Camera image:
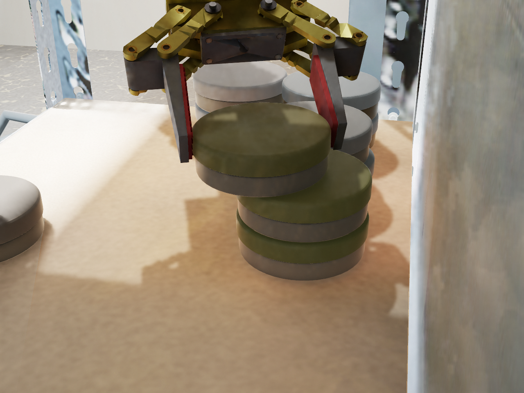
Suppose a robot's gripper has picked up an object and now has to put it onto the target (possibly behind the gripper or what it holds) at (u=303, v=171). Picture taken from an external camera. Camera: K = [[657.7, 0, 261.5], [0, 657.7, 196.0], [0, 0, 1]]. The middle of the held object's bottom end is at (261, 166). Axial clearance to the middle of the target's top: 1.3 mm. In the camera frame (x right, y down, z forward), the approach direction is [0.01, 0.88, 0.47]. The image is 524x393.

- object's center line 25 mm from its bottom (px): (260, 126)
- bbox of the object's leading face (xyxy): [196, 139, 327, 198]
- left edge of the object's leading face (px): (196, 166)
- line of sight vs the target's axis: 64.4°
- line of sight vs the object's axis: 63.6°
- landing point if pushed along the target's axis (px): (261, 168)
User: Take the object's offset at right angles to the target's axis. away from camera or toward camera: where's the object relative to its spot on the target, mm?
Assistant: away from camera, 3.4 mm
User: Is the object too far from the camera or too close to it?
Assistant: Too far from the camera, by 3.4 mm.
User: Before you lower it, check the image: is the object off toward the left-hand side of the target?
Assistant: Yes
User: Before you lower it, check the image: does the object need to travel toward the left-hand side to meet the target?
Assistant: No
